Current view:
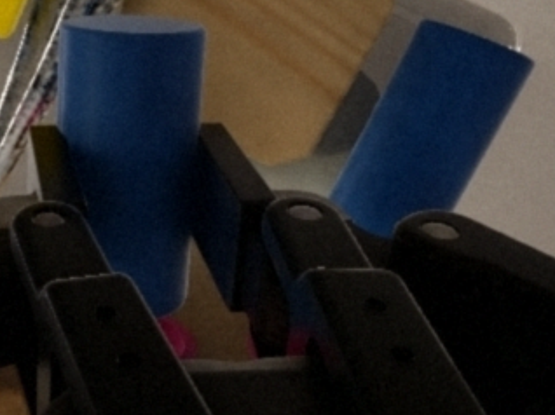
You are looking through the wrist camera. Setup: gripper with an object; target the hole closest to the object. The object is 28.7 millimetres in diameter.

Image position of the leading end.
(118, 291)
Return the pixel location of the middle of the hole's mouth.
(114, 337)
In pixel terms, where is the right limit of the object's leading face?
(186, 297)
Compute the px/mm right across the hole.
4.6
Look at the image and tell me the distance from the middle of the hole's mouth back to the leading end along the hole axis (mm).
11.9 mm
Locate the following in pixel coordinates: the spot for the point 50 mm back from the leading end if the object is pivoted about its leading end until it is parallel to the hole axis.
(131, 60)
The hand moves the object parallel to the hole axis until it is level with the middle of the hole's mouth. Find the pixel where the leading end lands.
(114, 342)
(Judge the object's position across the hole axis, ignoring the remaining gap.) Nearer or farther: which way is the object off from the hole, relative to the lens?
Nearer
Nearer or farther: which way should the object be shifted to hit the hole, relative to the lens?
Farther
